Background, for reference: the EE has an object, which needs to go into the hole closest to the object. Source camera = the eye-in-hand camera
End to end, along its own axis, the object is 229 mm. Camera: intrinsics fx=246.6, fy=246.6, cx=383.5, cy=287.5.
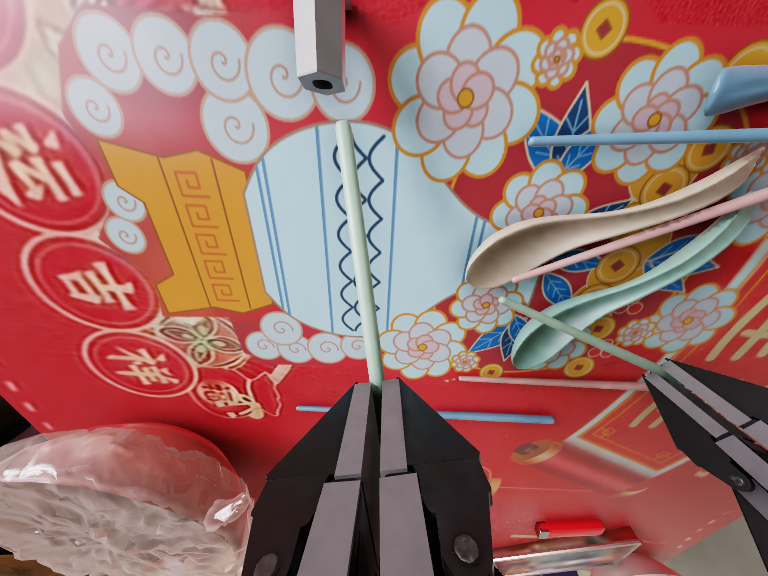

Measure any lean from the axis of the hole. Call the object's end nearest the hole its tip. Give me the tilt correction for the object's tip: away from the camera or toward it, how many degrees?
Toward the camera, 20°

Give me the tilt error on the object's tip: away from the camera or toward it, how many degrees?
Away from the camera, 20°

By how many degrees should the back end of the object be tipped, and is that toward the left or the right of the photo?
6°, toward the left.

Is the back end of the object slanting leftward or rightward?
It slants rightward.

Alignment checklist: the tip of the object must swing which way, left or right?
right

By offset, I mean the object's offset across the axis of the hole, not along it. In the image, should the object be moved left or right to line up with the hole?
Left

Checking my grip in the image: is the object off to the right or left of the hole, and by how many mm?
Right, 7.1 mm

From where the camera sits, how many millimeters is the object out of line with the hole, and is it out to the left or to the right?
7.1 mm, to the right
